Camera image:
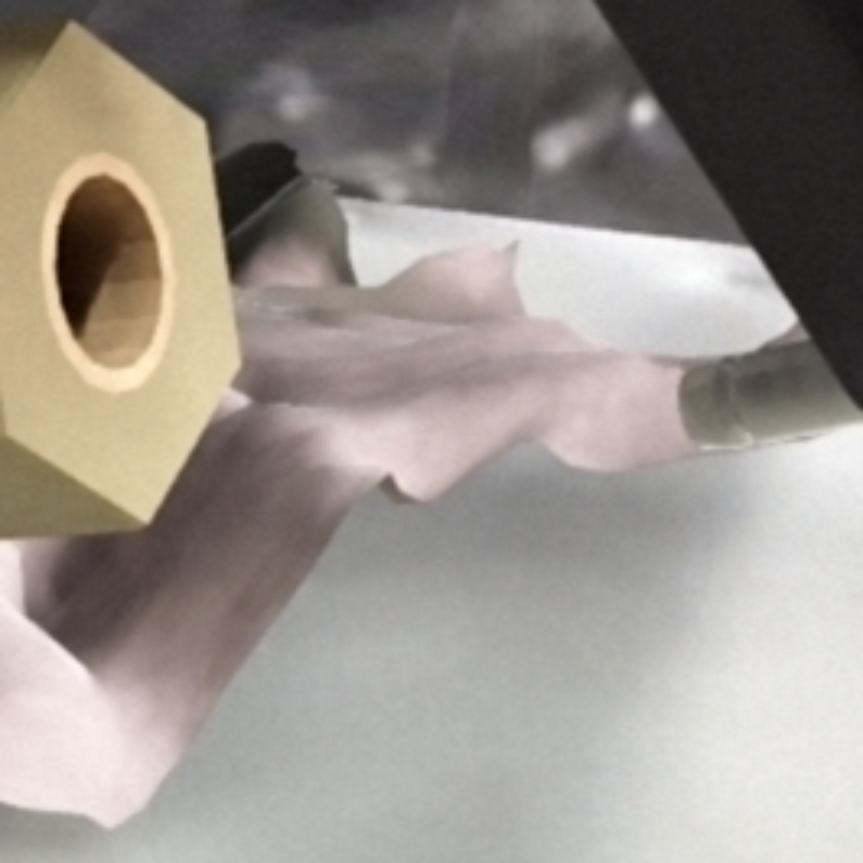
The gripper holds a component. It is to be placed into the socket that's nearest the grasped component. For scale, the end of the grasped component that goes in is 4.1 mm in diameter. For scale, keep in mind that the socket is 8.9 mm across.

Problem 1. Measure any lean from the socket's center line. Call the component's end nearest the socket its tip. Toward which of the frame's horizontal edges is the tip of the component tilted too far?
Toward the bottom edge
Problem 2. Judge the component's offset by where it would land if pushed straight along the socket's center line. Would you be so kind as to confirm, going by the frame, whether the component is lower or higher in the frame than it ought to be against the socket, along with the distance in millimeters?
Lower, 8.7 mm
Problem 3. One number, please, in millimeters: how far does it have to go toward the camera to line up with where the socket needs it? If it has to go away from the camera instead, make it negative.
+9.2 mm
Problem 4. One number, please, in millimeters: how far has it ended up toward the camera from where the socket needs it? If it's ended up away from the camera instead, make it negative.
-9.2 mm
